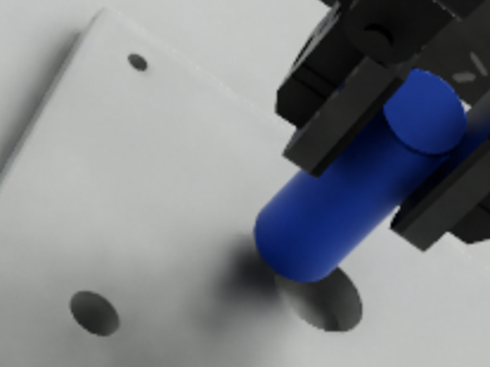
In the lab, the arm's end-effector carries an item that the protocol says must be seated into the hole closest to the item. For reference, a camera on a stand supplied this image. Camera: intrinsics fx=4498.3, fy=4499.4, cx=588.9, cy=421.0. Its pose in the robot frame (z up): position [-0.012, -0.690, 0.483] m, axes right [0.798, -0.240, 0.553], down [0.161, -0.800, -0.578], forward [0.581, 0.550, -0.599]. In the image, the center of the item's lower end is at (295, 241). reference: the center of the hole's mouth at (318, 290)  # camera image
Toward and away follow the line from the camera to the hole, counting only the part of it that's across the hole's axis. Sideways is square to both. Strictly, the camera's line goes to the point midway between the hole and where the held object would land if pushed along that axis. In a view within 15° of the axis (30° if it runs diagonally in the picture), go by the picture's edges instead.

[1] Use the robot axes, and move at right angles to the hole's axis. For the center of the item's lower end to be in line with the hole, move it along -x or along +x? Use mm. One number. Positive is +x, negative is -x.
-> +7
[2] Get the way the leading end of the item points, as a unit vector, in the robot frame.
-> [0.15, 0.24, -0.96]
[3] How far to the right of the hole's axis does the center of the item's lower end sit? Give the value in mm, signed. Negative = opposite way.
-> -8
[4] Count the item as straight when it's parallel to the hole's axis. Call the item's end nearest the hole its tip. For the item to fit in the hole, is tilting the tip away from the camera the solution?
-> No
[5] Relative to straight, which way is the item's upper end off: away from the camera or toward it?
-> Its upper end is off toward the camera.
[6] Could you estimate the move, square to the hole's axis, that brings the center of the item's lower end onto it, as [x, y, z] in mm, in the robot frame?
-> [6.9, -4.9, 0.0]
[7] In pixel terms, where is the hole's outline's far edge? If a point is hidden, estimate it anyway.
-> (339, 266)
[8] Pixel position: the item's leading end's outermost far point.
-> (320, 213)
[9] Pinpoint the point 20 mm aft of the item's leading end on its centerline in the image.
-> (346, 190)
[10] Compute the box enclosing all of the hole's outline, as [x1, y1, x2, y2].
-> [275, 250, 362, 331]
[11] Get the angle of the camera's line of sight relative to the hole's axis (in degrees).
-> 52
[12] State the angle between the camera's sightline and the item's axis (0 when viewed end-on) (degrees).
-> 36
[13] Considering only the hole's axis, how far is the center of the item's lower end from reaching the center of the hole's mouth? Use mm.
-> 6 mm
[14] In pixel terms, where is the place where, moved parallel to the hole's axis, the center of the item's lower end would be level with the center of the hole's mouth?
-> (278, 260)
